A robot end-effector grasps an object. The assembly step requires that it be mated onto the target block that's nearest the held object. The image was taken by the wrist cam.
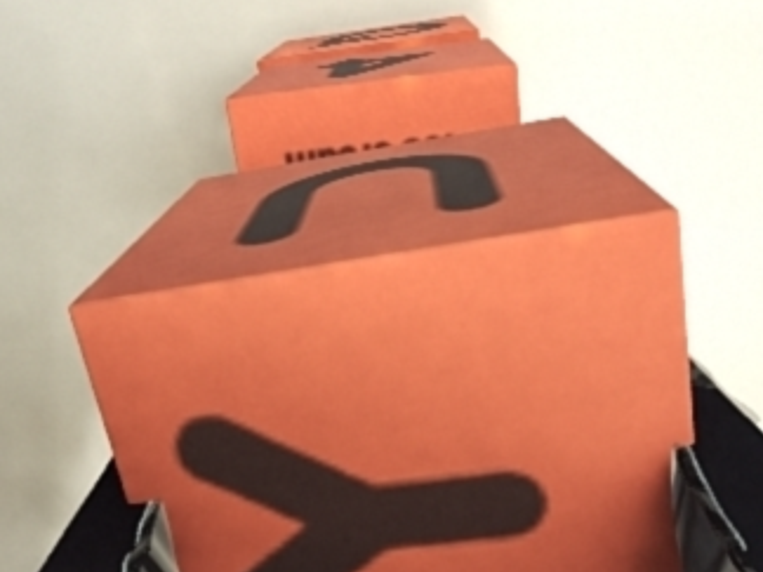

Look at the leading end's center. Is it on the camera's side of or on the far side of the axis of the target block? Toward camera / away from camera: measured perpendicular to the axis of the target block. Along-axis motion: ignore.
Far side

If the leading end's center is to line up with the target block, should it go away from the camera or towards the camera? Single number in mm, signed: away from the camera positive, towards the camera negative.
-4.0

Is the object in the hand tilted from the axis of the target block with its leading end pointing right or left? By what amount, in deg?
0°

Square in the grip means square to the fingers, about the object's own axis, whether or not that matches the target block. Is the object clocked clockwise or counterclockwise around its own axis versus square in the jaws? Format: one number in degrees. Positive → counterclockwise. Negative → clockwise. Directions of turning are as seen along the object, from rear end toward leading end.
1

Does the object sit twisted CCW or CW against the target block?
It sits twisted 3° CCW.

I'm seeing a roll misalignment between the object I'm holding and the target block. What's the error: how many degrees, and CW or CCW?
3° CCW
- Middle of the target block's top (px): [385, 222]
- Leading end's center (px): [407, 319]
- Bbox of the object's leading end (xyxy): [197, 114, 600, 492]
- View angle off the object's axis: 21°
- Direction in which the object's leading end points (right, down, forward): [0.05, -0.34, 0.94]
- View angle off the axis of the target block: 16°
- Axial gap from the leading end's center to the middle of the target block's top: 34.8 mm
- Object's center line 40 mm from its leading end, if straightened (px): [409, 475]
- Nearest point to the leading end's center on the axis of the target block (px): [380, 292]
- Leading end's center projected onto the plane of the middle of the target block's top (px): [407, 244]
